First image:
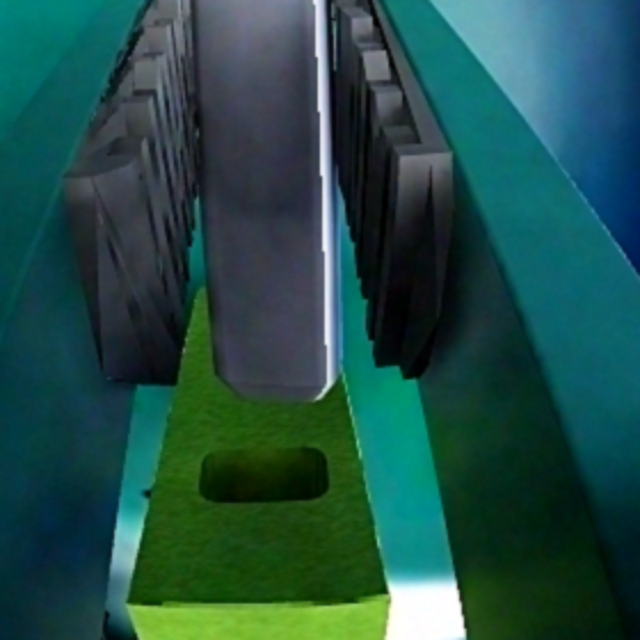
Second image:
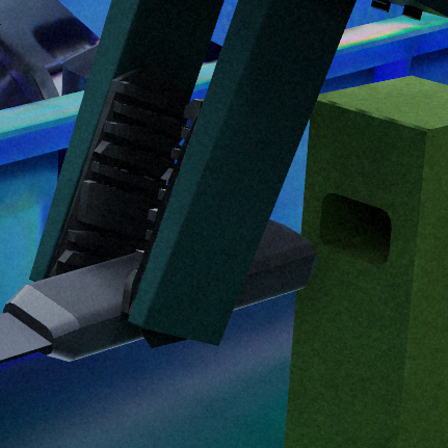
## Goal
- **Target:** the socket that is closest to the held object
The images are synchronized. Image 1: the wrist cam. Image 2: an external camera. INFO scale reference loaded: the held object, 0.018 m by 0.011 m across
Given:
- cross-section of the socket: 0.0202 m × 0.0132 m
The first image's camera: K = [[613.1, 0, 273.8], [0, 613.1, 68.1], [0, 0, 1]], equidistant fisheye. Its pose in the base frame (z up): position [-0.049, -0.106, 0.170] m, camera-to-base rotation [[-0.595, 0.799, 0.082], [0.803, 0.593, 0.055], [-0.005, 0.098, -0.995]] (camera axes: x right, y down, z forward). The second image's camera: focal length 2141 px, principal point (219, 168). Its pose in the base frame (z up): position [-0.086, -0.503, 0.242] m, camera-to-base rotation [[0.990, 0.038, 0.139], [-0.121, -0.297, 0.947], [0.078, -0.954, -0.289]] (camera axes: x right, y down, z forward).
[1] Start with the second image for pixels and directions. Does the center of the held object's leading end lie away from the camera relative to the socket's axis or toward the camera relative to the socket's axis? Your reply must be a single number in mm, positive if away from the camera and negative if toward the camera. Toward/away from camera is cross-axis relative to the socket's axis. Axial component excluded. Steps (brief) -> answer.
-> The second image: leading end at (293, 248), socket at (355, 229)
The first image: leading end at (280, 385), socket at (263, 474)
Let g be the gap along the axis, d the offset away from the second image's camera, and s the offset downward in the second image
s ≈ 0.5 mm
In the second image it looks 14.0 mm out along the axis: 0.67 g + 0.74 d = 14.0
In the first image it looks 3.3 mm across the axis (right is positive): 0.92 d - 0.4 s = 3.3
Solving: g = 16.7 mm, d = 3.8 mm
Answer: 3.8
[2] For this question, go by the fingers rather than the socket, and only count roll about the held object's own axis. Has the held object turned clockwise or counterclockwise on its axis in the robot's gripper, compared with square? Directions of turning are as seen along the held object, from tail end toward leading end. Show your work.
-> Across its leading end, its midline runs from (288, 267) to (297, 230)
Square in the fingers, that would run from (291, 268) to (294, 228)
So it's rolled about 10° clockwise
Answer: Clockwise
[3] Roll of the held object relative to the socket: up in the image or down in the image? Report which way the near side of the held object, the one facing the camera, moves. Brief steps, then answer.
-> Across its leading end, its midline runs from (288, 267) to (297, 230)
Matched to the socket, that would run from (291, 268) to (294, 228)
So it's rolled about 11° down in the image
Answer: Down
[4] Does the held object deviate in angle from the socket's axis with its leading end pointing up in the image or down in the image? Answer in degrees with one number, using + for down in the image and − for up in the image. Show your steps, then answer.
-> Leading end at (293, 248)
50 mm back along its center line: (126, 299)
If it were straight, that would be at (125, 294)
The difference has a component of 4.2 px down in the image
At about 5.02 px/mm, that's 4.2 / 5.02 = 0.8 mm
Its tail end leans asin(0.8 / 50) = 1° that way, so its leading end points up in the image
Answer: -1
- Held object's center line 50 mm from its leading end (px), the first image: (262, 46)
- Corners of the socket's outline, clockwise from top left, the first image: (203, 449), (324, 445), (331, 498), (196, 502)
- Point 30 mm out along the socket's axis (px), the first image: (252, 317)
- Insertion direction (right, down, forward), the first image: [0.04, 0.99, 0.10]
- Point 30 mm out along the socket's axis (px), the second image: (262, 254)
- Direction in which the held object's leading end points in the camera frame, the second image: [0.69, -0.17, 0.70]
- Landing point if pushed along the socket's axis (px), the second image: (343, 235)
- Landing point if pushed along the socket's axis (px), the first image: (284, 464)
